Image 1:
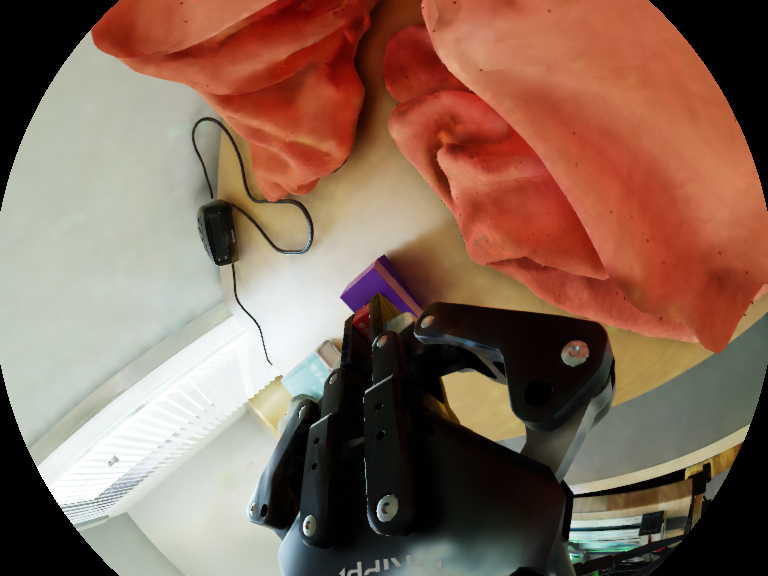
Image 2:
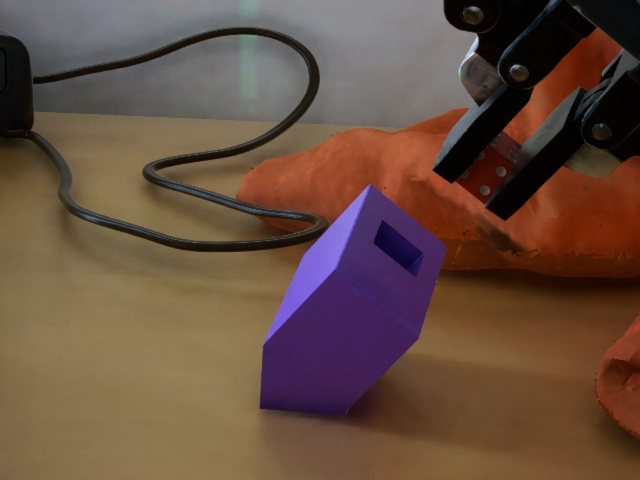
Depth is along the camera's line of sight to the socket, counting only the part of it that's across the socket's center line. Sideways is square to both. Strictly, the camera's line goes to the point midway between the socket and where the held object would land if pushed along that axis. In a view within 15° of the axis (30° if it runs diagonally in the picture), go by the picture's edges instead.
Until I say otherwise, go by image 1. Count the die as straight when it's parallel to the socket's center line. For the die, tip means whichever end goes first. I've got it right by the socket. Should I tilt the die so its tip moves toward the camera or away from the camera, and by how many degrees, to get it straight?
Tip away from the camera, 4°
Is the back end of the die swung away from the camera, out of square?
Yes
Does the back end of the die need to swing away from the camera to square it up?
No
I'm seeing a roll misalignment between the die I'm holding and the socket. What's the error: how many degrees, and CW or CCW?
5° CW
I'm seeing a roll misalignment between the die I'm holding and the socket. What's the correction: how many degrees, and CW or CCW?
5° CCW
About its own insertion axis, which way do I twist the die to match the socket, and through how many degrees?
Counterclockwise, through 5 degrees.
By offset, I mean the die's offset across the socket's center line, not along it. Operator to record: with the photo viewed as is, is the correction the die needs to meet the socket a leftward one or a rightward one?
Rightward
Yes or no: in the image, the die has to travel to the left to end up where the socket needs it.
No
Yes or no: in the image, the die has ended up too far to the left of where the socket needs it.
Yes
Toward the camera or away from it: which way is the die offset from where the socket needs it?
Toward
